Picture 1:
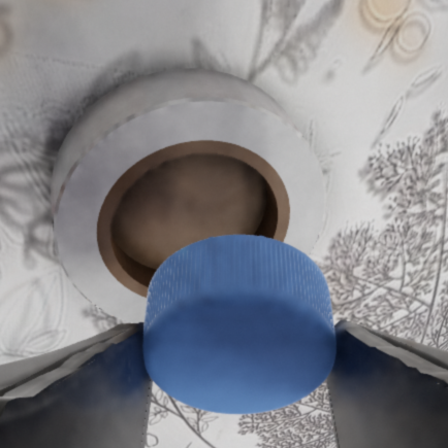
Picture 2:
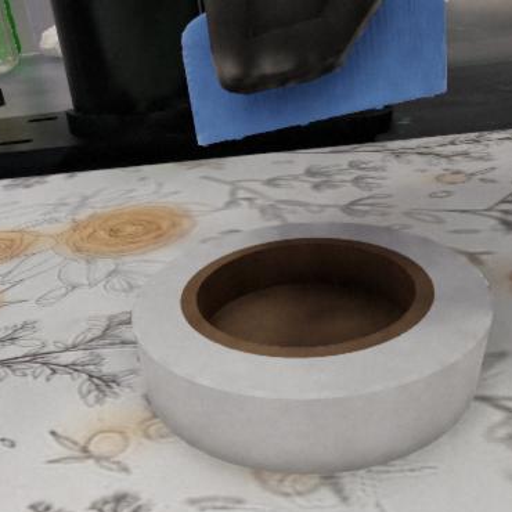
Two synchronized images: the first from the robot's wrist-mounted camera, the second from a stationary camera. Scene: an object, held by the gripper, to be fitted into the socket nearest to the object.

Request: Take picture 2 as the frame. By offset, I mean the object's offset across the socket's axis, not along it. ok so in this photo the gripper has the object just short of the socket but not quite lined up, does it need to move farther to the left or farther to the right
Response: farther to the left

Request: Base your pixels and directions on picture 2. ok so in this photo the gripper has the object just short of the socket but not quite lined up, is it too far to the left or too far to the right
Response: too far to the right

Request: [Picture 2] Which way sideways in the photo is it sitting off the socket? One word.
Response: right

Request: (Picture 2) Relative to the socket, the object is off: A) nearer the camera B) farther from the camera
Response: A

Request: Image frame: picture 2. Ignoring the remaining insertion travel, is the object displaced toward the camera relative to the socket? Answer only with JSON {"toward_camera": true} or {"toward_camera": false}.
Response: {"toward_camera": true}

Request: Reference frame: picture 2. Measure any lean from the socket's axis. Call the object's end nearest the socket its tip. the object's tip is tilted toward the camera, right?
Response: yes

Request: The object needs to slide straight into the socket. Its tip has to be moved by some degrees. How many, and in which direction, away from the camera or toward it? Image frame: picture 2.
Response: 13 degrees, away from the camera.

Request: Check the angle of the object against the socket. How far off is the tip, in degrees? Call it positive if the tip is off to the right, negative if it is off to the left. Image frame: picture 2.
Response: +7°

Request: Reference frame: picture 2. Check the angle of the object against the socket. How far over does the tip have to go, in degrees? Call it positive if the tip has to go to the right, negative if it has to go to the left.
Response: -7°

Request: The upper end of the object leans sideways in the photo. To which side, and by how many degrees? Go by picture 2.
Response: Left, 7°
